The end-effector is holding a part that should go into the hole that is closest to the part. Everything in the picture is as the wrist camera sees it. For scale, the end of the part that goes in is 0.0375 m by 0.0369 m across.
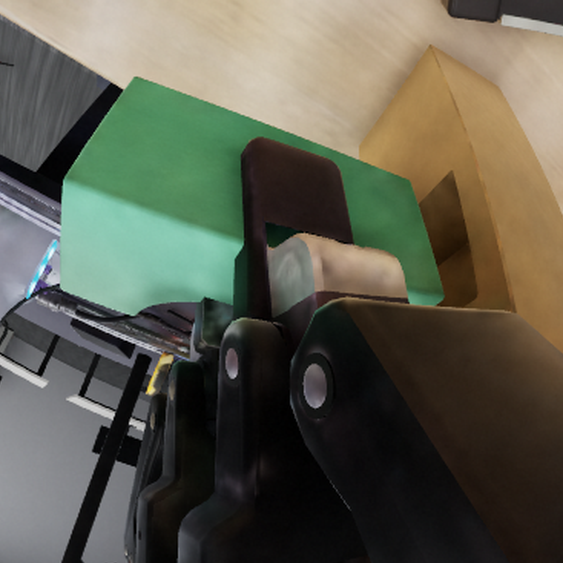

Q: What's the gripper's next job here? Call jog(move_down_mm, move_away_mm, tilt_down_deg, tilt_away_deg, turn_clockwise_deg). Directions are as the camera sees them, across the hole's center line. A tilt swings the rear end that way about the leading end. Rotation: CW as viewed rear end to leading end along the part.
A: jog(-4.9, -2.5, -3, 4, 6)

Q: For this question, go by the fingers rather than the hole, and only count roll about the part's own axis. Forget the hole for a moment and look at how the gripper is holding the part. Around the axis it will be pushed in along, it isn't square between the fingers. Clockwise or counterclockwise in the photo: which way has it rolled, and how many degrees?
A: counterclockwise, 7 degrees

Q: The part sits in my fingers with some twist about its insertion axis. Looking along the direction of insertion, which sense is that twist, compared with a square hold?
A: Counterclockwise

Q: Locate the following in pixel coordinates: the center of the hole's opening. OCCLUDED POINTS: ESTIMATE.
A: (414, 267)

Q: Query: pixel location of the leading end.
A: (382, 275)

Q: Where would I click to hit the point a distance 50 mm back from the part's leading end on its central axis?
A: (195, 218)

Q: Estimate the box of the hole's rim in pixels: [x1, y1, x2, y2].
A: [369, 168, 478, 359]

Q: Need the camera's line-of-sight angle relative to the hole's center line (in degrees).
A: 57 deg

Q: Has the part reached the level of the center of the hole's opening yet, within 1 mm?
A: No

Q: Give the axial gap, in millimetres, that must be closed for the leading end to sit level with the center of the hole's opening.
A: 6.8 mm

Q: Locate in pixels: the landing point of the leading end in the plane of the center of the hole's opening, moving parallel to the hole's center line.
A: (403, 283)

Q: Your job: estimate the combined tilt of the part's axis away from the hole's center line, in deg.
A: 6 deg
